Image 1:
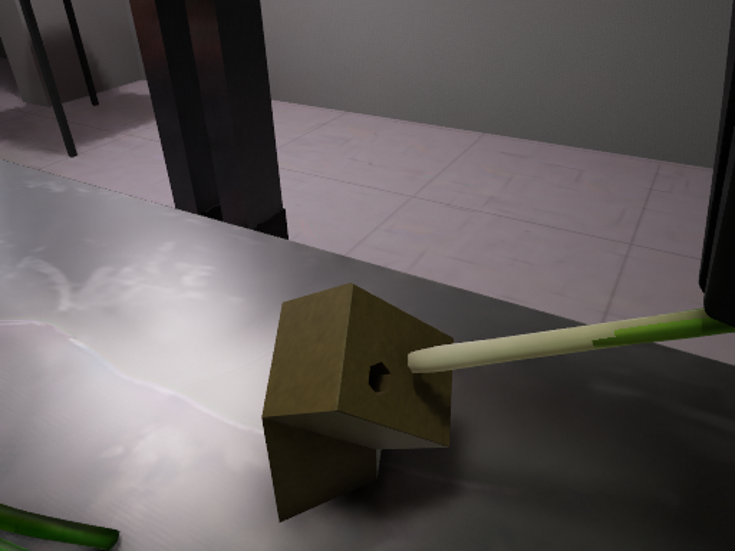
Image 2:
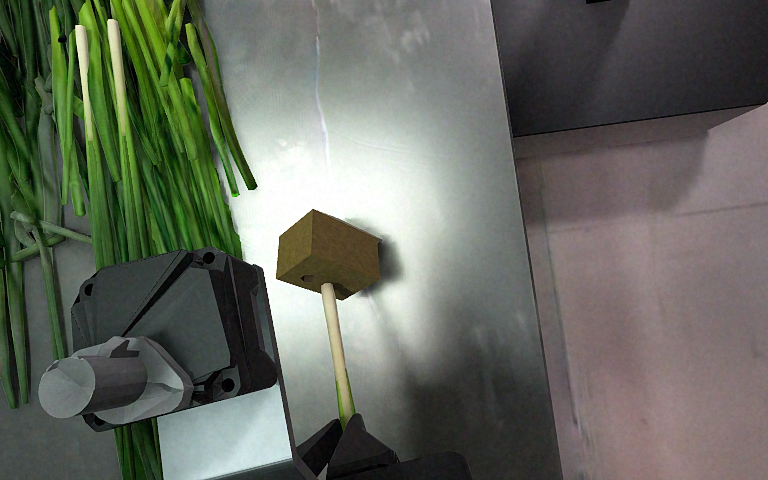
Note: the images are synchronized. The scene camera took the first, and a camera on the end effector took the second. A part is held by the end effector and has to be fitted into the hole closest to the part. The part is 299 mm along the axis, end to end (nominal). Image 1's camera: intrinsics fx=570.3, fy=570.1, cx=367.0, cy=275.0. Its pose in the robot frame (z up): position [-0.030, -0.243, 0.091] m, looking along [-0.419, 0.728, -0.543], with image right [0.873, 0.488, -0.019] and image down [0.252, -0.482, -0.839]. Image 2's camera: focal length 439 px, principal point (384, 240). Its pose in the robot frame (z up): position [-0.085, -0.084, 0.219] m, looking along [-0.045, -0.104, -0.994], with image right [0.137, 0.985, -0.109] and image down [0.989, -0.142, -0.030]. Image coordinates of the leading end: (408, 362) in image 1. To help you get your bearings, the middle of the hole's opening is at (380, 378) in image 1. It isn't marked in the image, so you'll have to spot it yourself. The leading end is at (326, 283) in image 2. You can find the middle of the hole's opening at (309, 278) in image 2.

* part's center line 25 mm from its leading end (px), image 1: (501, 349)
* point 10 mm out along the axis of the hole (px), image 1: (411, 374)
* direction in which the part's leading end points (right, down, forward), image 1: [-0.84, 0.20, 0.51]
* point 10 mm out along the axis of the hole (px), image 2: (308, 295)
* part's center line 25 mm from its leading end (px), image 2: (333, 328)
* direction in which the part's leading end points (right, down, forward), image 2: [-0.21, -0.85, 0.48]
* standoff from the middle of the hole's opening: 3.0 mm
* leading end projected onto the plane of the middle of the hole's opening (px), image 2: (326, 278)
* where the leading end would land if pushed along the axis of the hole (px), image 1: (399, 364)
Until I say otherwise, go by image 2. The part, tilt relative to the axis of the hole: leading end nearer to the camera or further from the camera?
nearer
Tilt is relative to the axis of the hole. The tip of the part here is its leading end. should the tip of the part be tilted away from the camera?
yes
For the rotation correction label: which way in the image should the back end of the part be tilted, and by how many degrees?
Left, 9°
